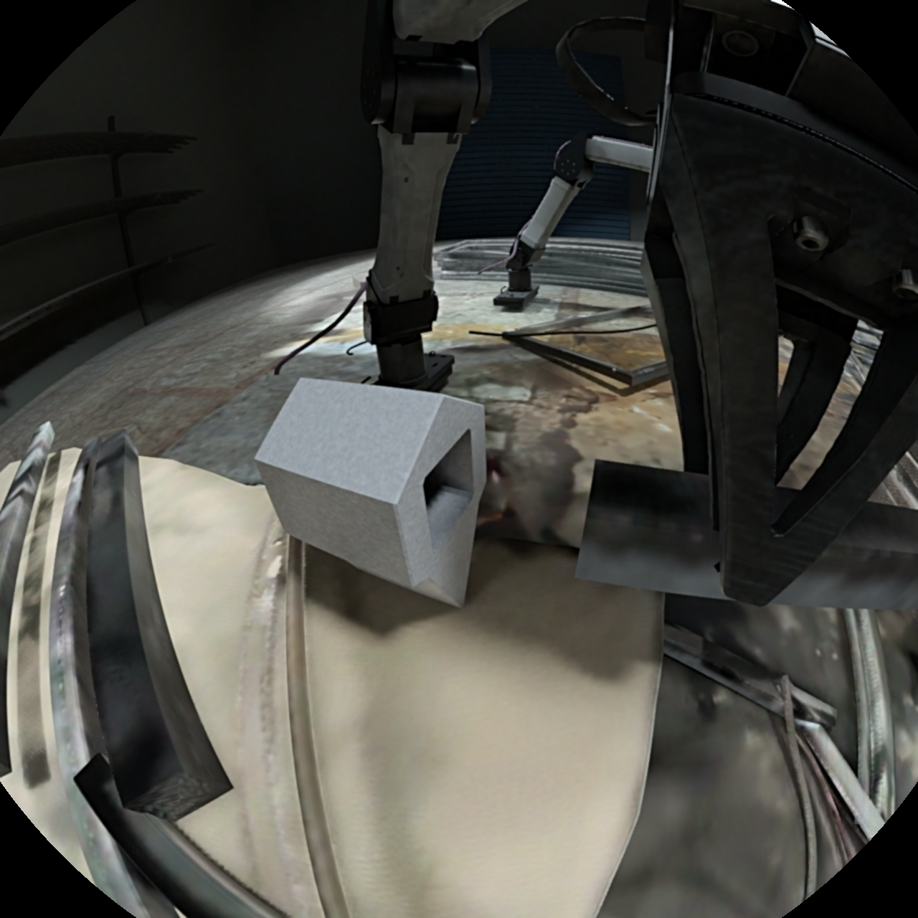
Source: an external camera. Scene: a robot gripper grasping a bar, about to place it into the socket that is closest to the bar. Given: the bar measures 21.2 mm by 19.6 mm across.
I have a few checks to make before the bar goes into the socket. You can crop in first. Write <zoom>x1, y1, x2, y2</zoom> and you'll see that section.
<zoom>410, 340, 810, 740</zoom>
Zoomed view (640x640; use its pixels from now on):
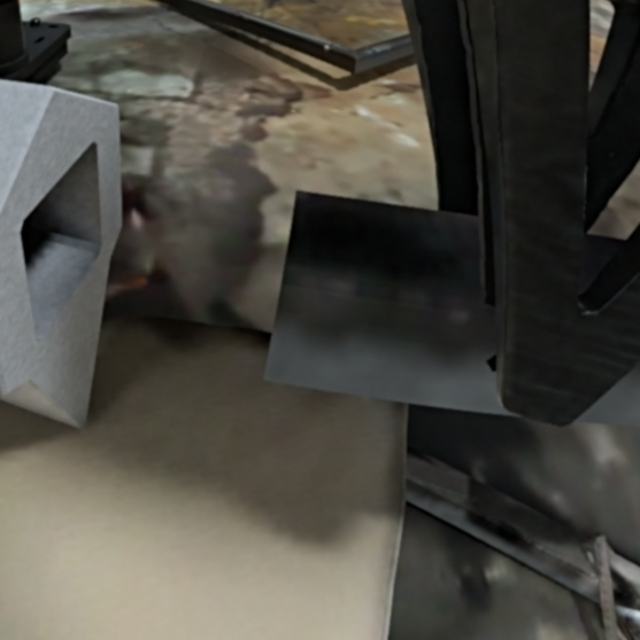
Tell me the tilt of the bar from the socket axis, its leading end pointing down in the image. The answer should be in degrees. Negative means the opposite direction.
4
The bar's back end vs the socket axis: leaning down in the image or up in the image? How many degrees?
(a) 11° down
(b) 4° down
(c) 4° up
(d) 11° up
c
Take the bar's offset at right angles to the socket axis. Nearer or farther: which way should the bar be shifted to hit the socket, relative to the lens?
Nearer
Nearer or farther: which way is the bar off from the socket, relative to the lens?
Farther
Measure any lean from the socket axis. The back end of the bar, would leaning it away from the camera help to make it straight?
No
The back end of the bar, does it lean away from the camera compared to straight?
Yes
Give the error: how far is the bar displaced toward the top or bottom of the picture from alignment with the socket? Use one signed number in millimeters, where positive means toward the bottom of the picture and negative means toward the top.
-0.9 mm
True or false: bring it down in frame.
True
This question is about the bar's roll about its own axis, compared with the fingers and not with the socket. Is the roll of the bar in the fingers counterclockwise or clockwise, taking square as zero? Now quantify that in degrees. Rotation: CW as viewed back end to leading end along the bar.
21° counterclockwise
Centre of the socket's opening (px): (67,239)
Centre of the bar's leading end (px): (281,283)
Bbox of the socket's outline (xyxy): [18, 137, 102, 345]
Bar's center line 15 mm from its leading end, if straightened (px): (383,306)
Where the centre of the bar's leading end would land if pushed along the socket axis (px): (85,237)
